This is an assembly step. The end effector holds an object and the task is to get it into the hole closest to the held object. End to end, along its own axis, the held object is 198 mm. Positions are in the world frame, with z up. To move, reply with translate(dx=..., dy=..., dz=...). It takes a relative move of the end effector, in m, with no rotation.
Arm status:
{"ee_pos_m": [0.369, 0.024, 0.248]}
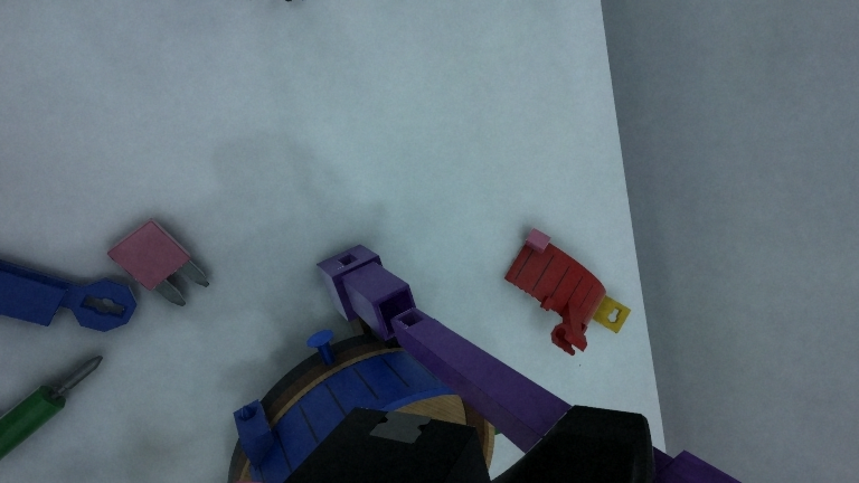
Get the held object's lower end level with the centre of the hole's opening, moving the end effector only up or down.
translate(dx=0.000, dy=0.000, dz=-0.011)
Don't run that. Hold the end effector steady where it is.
translate(dx=0.000, dy=0.000, dz=0.000)
